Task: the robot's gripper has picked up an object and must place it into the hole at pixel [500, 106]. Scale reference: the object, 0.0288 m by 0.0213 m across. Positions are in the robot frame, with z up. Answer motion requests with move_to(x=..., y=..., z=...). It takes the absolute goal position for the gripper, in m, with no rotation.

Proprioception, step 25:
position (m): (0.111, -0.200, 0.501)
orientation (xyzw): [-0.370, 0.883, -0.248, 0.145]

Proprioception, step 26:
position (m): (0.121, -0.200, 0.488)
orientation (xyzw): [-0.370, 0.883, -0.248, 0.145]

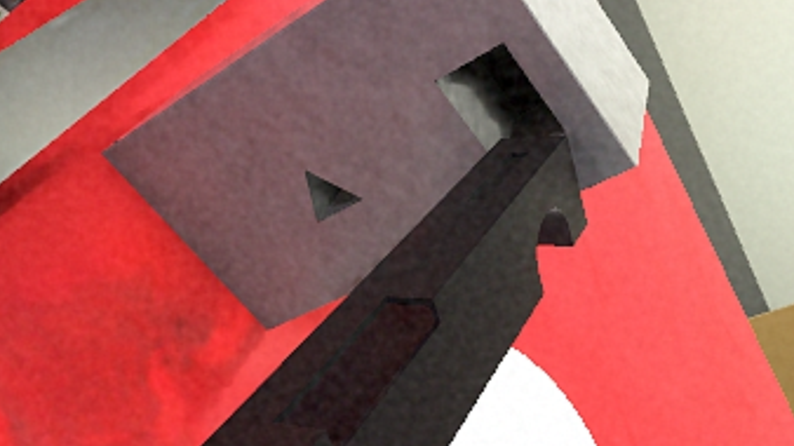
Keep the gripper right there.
move_to(x=0.121, y=-0.200, z=0.488)

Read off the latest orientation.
[-0.370, 0.883, -0.248, 0.145]

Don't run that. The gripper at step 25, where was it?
(0.111, -0.200, 0.501)

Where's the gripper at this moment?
(0.121, -0.200, 0.488)
